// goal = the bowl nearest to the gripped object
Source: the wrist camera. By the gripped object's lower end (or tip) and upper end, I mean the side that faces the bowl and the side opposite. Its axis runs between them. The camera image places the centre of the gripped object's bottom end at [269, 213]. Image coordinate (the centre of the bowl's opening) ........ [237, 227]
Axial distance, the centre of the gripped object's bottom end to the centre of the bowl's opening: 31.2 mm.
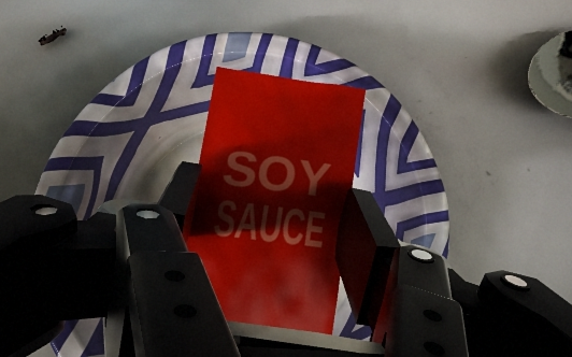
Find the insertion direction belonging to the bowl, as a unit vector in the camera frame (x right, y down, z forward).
[-0.01, 0.23, 0.97]

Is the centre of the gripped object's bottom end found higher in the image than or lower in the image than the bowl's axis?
Higher

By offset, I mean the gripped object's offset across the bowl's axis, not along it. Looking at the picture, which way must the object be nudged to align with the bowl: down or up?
Down

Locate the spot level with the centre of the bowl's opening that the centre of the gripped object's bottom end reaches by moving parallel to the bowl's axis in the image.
[271, 222]

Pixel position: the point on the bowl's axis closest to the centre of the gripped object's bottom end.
[228, 218]

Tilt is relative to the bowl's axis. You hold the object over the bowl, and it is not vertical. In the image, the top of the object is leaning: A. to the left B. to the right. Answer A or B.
B

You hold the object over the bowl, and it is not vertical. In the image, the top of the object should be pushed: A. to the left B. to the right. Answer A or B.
A

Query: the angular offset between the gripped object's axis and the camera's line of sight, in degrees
7.1
